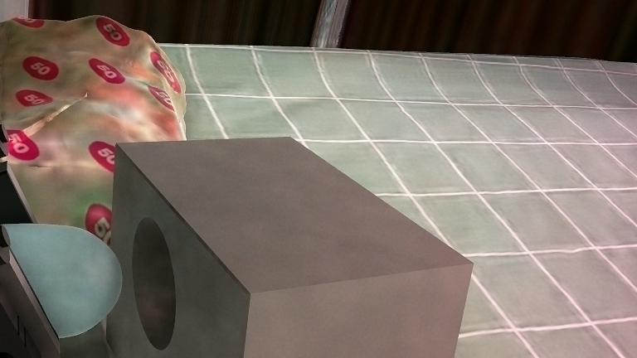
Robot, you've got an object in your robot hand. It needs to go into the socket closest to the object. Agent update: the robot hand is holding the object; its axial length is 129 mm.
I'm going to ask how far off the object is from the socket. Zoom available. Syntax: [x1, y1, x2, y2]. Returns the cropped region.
[0, 68, 290, 358]
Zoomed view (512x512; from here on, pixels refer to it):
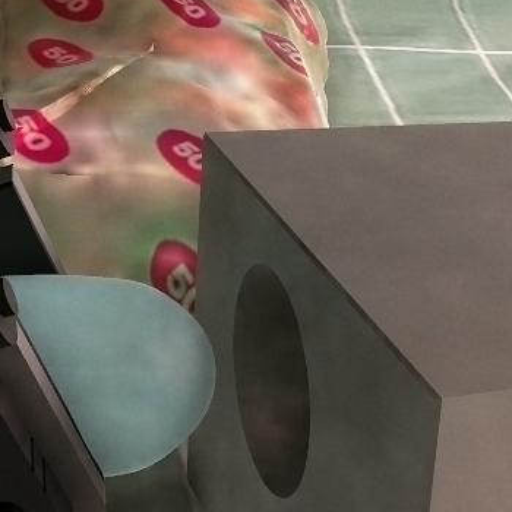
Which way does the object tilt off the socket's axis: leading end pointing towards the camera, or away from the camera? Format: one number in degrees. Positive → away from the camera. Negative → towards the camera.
-7
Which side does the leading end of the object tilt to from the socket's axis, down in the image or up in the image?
down
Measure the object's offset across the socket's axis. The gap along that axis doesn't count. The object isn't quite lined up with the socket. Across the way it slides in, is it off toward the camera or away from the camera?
away
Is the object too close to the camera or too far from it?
Too far
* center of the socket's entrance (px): (268, 380)
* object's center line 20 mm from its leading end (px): (80, 376)
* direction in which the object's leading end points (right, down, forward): [0.93, 0.02, 0.38]
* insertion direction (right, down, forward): [0.87, -0.06, 0.49]
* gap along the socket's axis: 6 mm
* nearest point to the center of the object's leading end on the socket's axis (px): (228, 385)
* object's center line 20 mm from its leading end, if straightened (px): (83, 388)
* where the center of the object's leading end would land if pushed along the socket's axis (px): (253, 368)
